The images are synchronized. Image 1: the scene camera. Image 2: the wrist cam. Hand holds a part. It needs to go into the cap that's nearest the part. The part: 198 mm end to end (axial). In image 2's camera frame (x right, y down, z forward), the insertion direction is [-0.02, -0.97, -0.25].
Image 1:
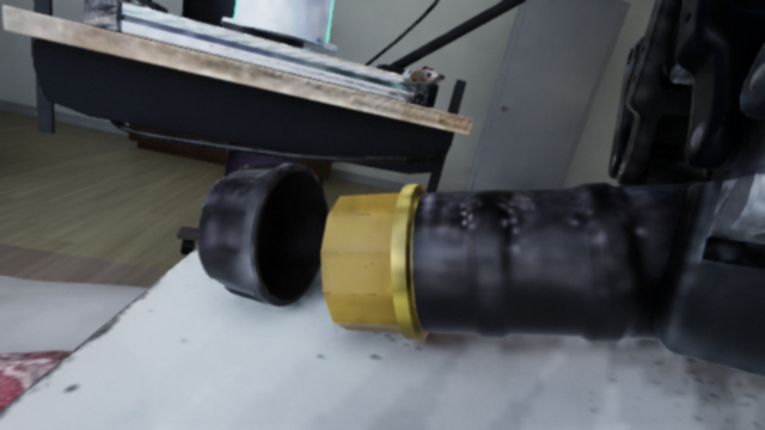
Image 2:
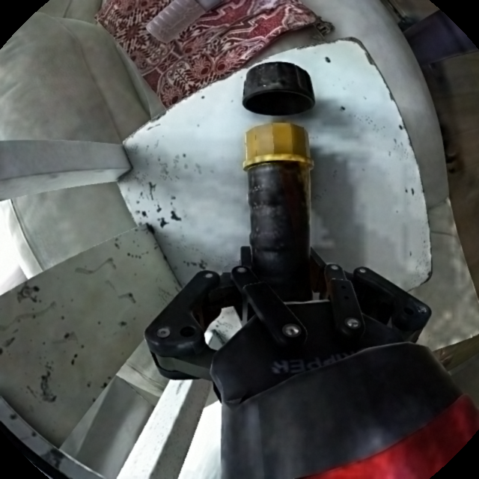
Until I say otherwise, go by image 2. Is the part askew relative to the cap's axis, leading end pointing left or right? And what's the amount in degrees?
2° left
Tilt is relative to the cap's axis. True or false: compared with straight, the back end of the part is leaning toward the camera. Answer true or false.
true
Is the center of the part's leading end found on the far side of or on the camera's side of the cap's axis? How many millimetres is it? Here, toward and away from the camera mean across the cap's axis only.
5.9 mm to the far side
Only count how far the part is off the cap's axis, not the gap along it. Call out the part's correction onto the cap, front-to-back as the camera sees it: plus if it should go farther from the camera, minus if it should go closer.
-5.9 mm
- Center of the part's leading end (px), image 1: (350, 260)
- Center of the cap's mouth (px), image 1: (297, 235)
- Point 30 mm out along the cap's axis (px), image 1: (374, 244)
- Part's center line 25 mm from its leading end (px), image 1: (421, 260)
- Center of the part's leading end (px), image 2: (276, 135)
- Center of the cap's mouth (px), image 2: (278, 104)
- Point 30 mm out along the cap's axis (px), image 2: (280, 143)
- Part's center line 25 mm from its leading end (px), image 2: (278, 167)
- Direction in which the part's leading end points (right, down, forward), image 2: [-0.04, -0.99, -0.12]
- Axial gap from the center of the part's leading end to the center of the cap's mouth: 22.1 mm
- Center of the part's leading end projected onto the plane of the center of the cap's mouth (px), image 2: (275, 107)
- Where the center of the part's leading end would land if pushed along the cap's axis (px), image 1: (294, 252)
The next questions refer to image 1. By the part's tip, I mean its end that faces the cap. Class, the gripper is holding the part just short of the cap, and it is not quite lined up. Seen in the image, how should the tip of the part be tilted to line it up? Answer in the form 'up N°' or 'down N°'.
up 7°
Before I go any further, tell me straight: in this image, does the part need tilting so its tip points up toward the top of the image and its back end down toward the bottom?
Yes
